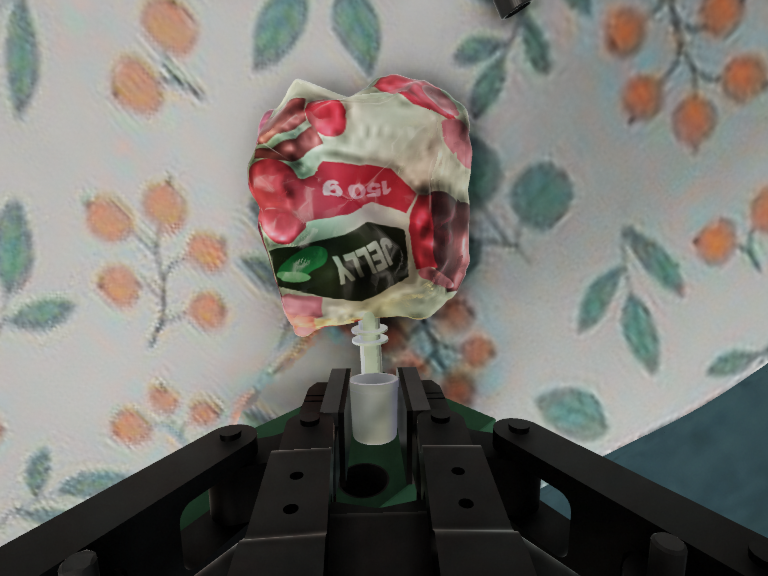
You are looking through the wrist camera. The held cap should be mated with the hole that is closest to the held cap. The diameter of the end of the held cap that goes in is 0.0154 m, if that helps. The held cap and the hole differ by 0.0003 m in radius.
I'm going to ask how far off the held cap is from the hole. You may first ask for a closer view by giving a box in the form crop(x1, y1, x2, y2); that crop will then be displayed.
crop(240, 320, 460, 540)
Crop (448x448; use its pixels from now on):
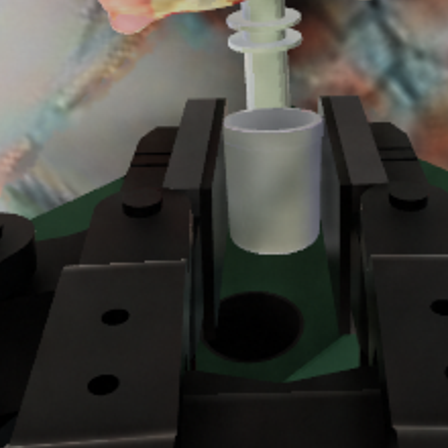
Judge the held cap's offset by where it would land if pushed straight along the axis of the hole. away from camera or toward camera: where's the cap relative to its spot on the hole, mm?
away from camera, 1.6 mm
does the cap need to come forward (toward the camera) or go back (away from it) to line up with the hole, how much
forward, 1.6 mm
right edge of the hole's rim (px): (300, 322)
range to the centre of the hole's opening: 16.0 cm
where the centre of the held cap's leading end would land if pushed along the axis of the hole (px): (277, 317)
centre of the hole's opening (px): (251, 325)
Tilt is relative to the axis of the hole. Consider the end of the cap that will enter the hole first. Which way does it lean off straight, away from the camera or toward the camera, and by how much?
Toward the camera, 13°
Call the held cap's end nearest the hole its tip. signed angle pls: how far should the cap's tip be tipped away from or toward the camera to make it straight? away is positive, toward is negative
+13°
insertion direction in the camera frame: [0.02, 0.97, 0.26]
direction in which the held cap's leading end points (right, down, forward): [0.02, 1.00, 0.04]
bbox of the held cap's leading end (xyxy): [230, 224, 319, 258]
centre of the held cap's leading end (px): (275, 240)
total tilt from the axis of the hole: 13°
